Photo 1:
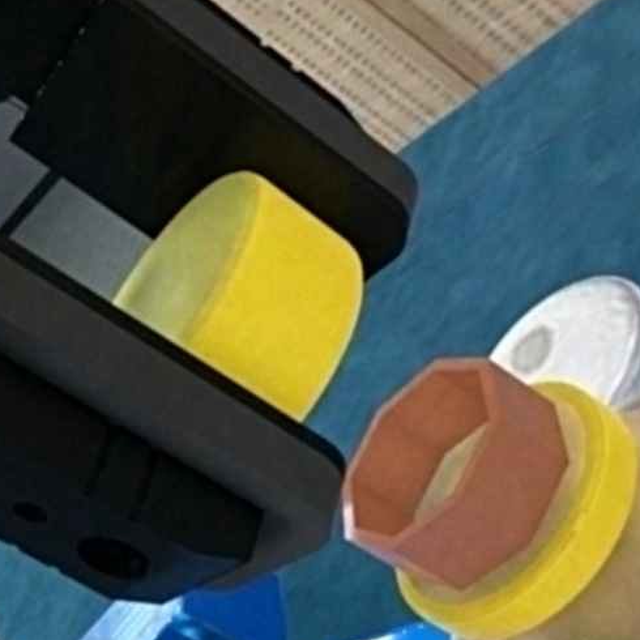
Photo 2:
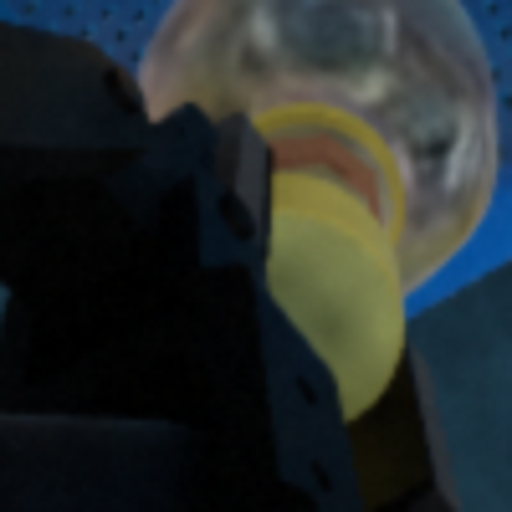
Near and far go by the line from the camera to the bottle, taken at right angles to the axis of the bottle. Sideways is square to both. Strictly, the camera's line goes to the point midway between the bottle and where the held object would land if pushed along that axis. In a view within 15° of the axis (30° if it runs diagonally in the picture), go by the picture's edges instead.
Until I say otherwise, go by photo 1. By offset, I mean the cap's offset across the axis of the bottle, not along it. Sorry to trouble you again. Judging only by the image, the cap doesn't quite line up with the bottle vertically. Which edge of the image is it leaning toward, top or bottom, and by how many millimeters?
Bottom, 2 mm
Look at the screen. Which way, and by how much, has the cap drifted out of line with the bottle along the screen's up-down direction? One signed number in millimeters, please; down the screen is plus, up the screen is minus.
+2 mm
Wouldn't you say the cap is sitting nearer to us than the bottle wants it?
Yes
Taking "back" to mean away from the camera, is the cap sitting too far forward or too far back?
too far forward
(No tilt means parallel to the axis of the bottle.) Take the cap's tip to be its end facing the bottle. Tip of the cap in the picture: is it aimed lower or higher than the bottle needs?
lower
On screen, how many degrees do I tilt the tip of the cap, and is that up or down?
2°, up
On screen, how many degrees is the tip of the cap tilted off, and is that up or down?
2°, down
